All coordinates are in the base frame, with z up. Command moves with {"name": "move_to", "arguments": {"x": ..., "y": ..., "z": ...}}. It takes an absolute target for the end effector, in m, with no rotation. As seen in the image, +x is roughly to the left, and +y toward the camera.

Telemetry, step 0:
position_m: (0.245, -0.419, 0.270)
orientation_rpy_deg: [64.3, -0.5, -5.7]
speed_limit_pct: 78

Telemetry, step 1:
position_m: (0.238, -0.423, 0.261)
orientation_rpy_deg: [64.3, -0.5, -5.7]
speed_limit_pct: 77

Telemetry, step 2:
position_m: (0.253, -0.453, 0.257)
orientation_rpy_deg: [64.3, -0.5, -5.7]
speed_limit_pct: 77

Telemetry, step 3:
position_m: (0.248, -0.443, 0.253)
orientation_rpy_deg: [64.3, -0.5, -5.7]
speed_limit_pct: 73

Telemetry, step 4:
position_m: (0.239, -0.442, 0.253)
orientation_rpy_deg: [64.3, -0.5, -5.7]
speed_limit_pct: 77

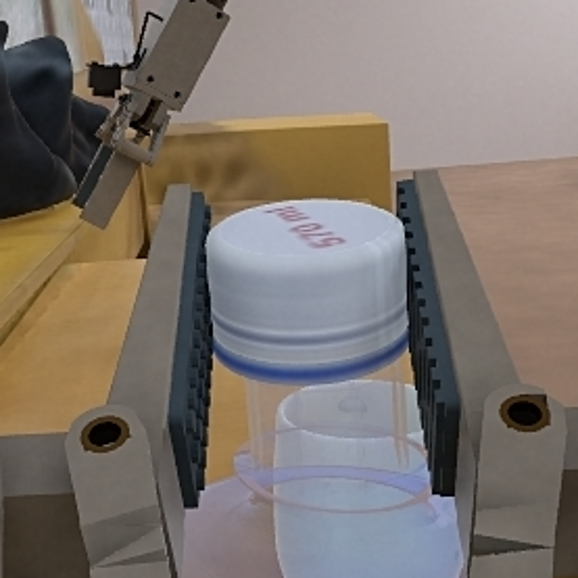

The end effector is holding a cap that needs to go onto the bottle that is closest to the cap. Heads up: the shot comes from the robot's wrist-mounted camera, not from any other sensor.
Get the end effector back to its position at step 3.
{"name": "move_to", "arguments": {"x": 0.248, "y": -0.443, "z": 0.253}}
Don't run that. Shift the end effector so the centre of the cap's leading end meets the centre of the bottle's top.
{"name": "move_to", "arguments": {"x": 0.238, "y": -0.439, "z": 0.249}}
